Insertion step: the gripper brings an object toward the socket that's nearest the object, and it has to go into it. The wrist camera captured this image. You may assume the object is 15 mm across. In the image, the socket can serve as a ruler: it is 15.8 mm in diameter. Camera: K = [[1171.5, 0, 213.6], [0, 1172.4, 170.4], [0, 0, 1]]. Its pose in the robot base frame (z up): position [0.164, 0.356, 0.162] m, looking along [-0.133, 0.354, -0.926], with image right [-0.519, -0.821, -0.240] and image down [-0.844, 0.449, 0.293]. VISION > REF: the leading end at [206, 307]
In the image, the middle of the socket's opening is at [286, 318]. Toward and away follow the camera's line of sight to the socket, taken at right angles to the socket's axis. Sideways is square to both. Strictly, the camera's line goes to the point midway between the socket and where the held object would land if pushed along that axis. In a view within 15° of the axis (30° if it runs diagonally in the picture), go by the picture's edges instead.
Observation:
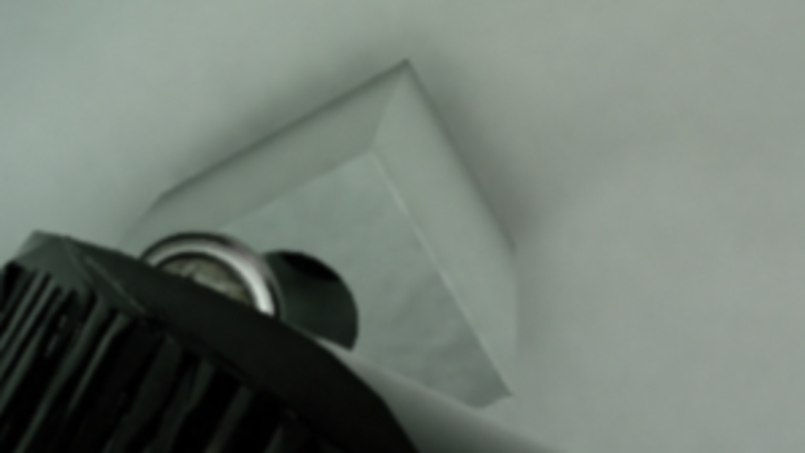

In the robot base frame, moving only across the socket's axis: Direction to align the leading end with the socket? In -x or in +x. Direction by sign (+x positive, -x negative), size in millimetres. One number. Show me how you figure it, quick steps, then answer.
Move right ≈ 7.6 mm, along [-0.84, -0.55, 0.00]
Move away from the camera ≈ 7.5 mm, along [-0.55, 0.84, 0.00]
x: 7.6 × -0.84 + 7.5 × -0.55 = -10.5 mm
=> -10.5

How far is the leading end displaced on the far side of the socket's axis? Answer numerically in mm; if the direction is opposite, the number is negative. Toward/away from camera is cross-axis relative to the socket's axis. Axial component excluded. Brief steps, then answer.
Leading end at [206, 307], socket at [286, 318]
Gap along the axis ≈ 20.7 mm
Pushed straight in, it lands at [253, 230]
Its miss has a component of 62.3 px towards the camera
Scale that way ≈ 8.34 px/mm
Offset = 62.3 / 8.34 = 7.5 mm
=> -7.5

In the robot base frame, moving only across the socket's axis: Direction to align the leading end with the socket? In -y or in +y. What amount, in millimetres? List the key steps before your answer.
Move right ≈ 7.6 mm, along [-0.84, -0.55, 0.00]
Move away from the camera ≈ 7.5 mm, along [-0.55, 0.84, 0.00]
y: 7.6 × -0.55 + 7.5 × 0.84 = 2.1 mm
=> +y, 2.1 mm

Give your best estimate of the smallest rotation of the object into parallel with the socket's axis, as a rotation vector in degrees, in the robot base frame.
[1, -7, 0]

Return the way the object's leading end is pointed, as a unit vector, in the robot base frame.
[-0.12, -0.02, -0.99]
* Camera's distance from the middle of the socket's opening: 13.0 cm
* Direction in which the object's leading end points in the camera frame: [0.32, -0.20, 0.93]
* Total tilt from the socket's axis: 7 degrees
